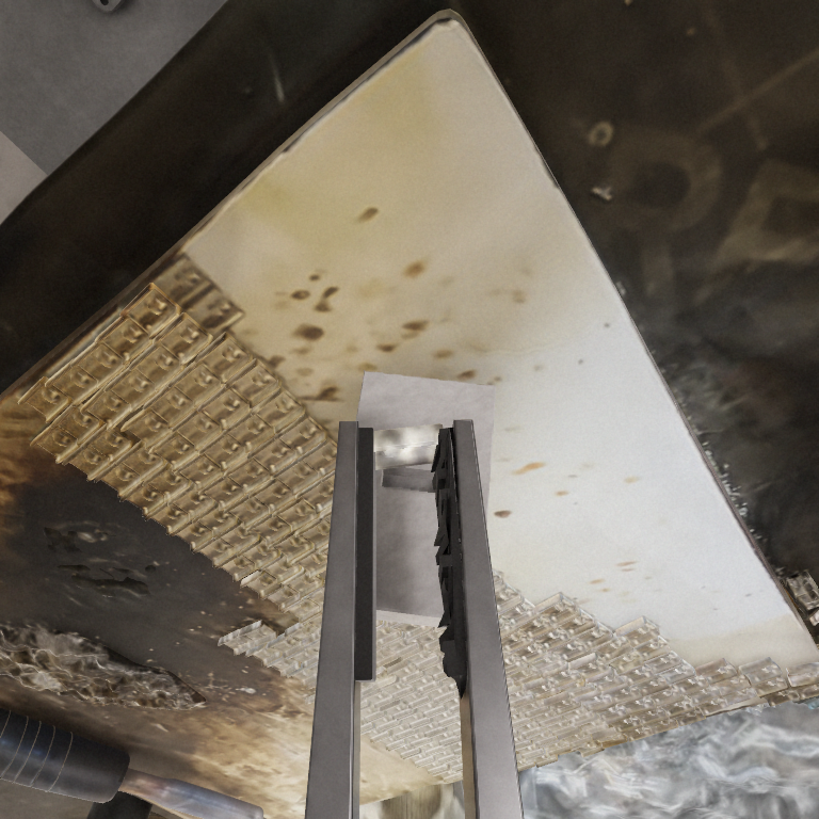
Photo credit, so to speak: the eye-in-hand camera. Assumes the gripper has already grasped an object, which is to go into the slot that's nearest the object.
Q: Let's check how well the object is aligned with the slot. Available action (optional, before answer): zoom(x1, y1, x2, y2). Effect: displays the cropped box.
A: zoom(290, 420, 460, 590)
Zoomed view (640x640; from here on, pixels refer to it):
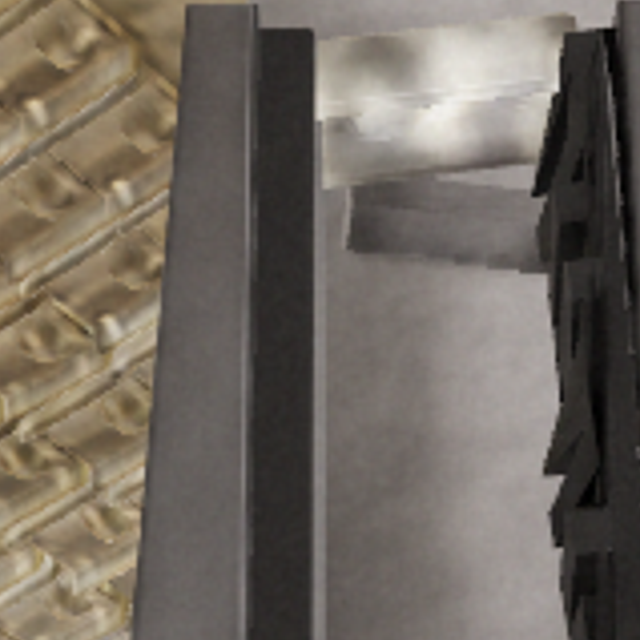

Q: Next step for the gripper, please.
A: Roll the object 14 deg clockwise, as seen from its back end. Move the object 2.1 mm right and 6.4 mm to the far side. Then slide it straight in.

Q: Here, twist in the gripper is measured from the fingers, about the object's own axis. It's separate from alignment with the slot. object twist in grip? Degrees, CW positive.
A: -6°

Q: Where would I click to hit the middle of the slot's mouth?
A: x=462, y=223

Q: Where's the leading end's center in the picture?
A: x=436, y=143

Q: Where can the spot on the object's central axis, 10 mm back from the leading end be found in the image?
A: x=438, y=80

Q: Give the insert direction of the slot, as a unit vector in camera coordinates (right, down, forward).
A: [-0.02, 0.42, 0.91]

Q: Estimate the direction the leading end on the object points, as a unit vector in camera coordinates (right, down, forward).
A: [-0.02, 0.42, 0.91]

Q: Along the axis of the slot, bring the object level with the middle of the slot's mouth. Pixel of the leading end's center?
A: x=428, y=304
